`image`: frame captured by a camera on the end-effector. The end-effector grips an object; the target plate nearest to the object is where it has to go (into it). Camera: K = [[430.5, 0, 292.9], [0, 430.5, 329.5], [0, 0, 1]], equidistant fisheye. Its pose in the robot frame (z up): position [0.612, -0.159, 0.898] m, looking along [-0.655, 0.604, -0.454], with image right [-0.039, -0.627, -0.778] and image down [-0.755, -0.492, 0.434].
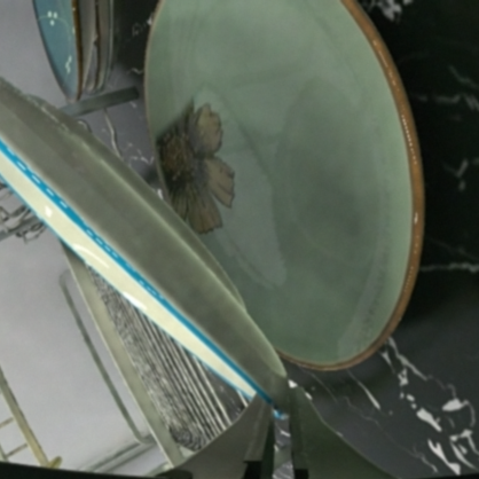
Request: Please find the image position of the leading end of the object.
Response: (123, 214)
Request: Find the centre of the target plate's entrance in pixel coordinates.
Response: (231, 168)
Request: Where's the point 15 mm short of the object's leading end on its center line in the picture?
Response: (99, 241)
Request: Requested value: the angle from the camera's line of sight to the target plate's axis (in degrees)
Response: 62
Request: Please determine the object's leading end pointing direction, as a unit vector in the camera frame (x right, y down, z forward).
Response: [0.61, -0.76, 0.21]
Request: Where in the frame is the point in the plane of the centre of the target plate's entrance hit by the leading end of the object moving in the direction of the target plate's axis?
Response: (225, 178)
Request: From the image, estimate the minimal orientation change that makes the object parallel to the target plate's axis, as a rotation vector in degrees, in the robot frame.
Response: [-7, 24, 0]
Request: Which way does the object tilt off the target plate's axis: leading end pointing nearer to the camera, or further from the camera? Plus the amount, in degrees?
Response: 3° nearer
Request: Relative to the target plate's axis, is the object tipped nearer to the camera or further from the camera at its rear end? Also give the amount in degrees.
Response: 3° further
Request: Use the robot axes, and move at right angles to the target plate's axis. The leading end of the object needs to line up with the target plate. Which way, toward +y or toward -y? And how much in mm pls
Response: 6.2 mm -y
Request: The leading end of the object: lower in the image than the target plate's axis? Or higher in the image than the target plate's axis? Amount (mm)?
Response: 3.2 mm lower
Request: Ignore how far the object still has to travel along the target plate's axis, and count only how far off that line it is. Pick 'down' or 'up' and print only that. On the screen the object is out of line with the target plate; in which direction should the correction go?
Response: up
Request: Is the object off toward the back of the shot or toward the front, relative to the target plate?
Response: Toward the back
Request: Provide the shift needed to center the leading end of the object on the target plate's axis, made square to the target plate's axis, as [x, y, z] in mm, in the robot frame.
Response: [6.0, -6.2, 0.0]
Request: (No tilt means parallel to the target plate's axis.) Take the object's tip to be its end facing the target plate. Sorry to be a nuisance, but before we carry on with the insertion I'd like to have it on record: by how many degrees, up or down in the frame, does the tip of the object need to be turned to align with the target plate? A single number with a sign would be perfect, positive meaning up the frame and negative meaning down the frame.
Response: -25°
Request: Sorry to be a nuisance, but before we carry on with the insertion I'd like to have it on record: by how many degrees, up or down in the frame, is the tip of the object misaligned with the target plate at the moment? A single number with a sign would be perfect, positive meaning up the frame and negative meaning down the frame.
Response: +25°
